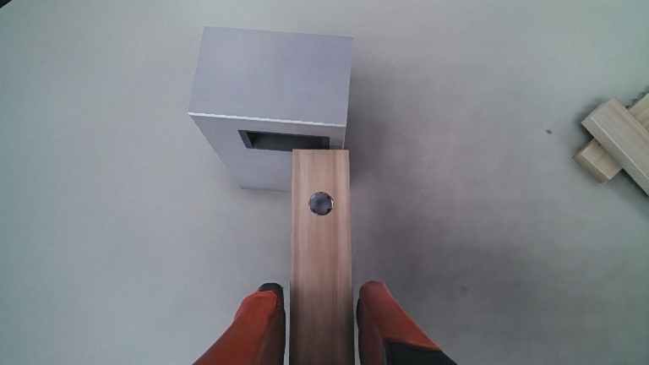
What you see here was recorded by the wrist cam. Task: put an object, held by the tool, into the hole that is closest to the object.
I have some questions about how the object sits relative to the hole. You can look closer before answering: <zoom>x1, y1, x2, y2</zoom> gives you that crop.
<zoom>170, 55, 480, 365</zoom>
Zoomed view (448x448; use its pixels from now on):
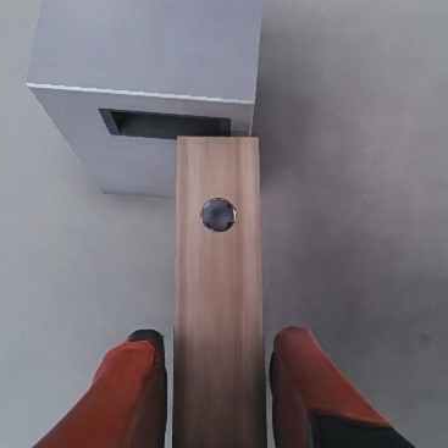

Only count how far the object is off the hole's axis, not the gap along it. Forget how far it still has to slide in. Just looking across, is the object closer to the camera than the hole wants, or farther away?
closer

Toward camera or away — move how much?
1.5 mm away from the camera.

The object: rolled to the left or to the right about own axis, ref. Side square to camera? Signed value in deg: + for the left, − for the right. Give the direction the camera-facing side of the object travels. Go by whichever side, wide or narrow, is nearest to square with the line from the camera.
-3

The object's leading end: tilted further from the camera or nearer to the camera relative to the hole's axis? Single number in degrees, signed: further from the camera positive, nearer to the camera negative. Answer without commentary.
1

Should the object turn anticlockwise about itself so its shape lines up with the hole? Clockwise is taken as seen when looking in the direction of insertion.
yes

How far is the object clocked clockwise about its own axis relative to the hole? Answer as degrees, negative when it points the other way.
3

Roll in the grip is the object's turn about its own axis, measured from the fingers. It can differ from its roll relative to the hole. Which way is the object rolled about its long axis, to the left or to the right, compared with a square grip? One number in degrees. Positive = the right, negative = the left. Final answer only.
2

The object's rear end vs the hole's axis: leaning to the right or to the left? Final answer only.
right
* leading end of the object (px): [217, 142]
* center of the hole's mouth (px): [167, 127]
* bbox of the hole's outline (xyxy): [110, 111, 219, 141]
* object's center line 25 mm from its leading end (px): [218, 251]
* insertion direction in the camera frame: [0.08, -0.96, 0.28]
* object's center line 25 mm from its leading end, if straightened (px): [207, 251]
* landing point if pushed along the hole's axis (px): [218, 130]
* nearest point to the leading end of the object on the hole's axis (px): [165, 138]
